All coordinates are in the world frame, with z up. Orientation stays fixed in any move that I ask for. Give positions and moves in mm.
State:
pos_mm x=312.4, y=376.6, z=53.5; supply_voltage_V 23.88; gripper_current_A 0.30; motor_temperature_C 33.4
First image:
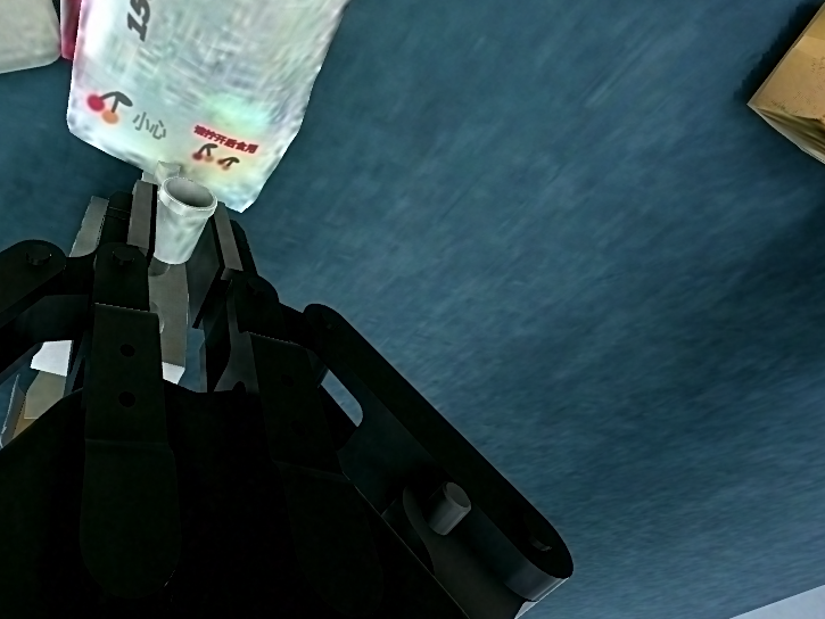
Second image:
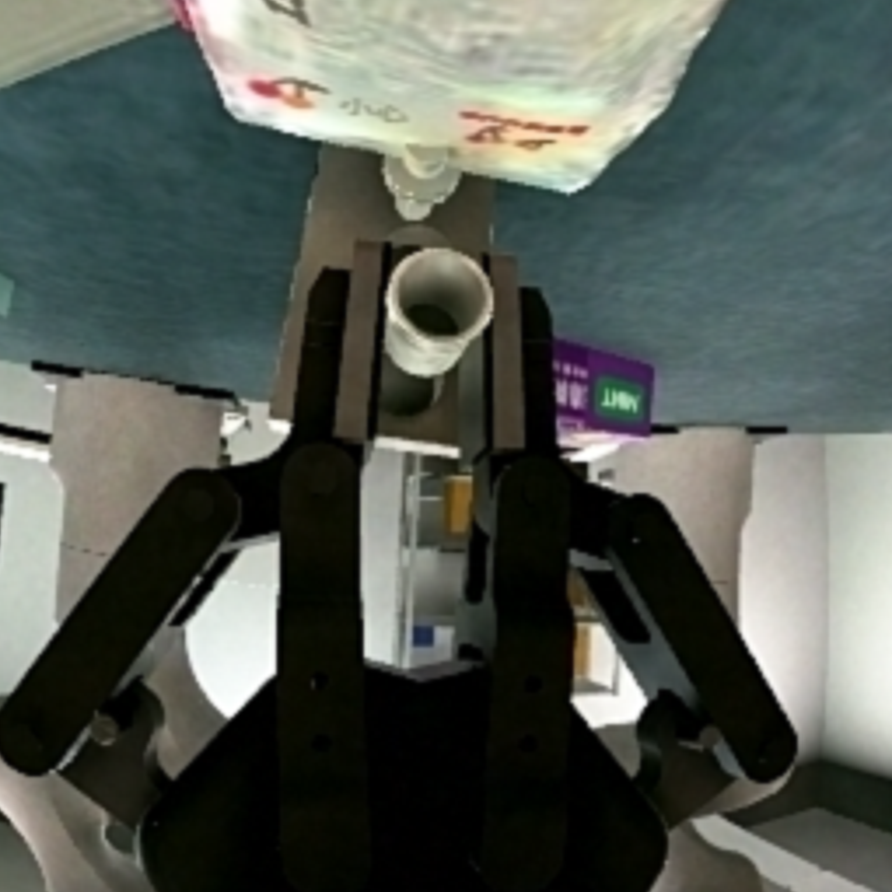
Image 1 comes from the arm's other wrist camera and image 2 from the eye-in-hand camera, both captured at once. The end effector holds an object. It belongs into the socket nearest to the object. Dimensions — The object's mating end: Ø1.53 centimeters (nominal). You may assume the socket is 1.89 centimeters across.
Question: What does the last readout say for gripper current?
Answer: 0.30 A

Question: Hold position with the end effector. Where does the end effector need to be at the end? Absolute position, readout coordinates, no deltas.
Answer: x=312.4, y=376.6, z=53.5
